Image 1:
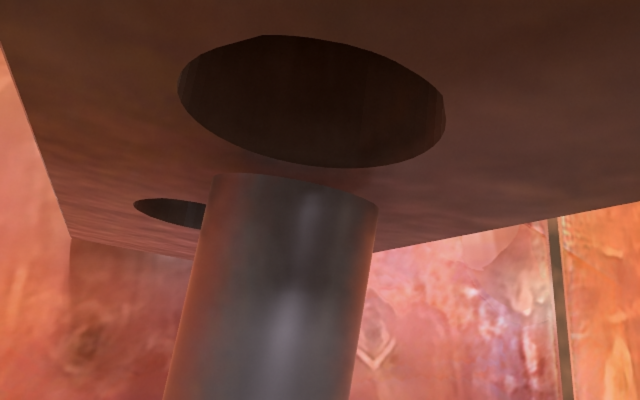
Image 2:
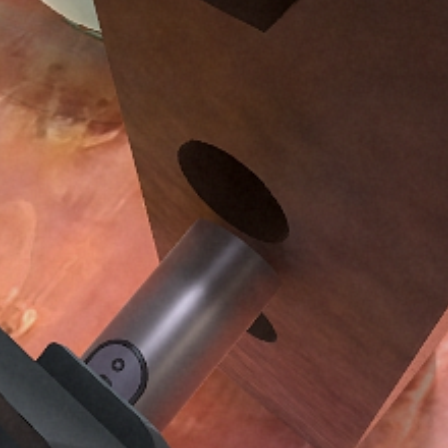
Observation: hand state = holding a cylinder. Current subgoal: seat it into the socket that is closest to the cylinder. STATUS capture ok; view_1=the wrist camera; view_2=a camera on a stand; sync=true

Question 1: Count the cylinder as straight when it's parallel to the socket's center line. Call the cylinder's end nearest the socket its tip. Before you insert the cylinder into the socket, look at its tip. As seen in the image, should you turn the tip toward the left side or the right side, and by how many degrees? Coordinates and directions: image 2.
The right side, 2 degrees
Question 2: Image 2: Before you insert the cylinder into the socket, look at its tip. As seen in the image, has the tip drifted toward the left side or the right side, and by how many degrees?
The left side, 2 degrees
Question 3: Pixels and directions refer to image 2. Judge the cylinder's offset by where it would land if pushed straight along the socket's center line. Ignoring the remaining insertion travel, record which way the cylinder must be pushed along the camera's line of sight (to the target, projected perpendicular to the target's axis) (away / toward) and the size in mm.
Toward, 12.5 mm
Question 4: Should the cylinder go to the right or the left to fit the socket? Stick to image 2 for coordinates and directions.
It should go to the left.
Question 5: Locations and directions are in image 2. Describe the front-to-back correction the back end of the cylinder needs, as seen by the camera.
Leaning toward the camera
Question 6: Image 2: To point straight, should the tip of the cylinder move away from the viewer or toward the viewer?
away
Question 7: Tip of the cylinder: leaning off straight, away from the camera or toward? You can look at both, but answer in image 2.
Toward
